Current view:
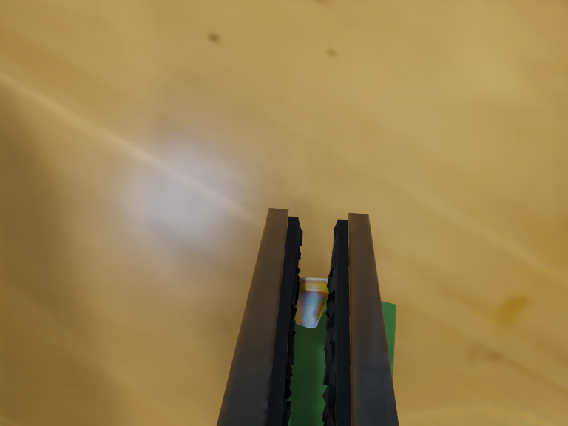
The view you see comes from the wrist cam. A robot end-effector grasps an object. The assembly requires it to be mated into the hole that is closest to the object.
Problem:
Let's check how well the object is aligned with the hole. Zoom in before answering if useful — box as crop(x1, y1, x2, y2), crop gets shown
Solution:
crop(200, 216, 410, 426)
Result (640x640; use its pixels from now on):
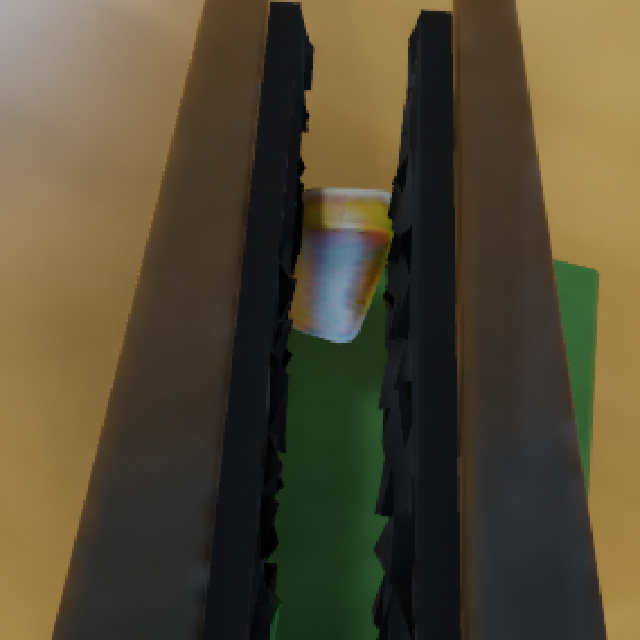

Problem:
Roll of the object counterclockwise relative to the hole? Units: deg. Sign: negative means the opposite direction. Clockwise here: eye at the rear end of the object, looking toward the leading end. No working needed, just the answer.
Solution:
-1

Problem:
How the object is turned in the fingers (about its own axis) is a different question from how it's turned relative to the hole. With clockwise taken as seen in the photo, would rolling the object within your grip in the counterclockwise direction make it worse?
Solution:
No

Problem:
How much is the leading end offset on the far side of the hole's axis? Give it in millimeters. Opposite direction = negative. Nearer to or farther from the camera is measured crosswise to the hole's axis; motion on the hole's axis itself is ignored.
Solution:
+8.2

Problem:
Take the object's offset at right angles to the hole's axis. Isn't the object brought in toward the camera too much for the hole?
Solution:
No

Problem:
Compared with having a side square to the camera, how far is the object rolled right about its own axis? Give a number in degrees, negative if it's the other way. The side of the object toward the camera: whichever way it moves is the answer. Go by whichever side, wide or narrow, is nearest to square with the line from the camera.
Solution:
+3

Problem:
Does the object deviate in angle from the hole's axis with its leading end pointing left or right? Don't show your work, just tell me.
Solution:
Right

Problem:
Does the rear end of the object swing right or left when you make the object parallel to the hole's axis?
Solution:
Right
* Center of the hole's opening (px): [226, 613]
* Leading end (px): [321, 327]
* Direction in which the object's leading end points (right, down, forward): [-0.12, 0.68, 0.72]
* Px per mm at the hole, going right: 12.4
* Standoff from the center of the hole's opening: 30.2 mm
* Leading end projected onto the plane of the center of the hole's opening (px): [246, 522]
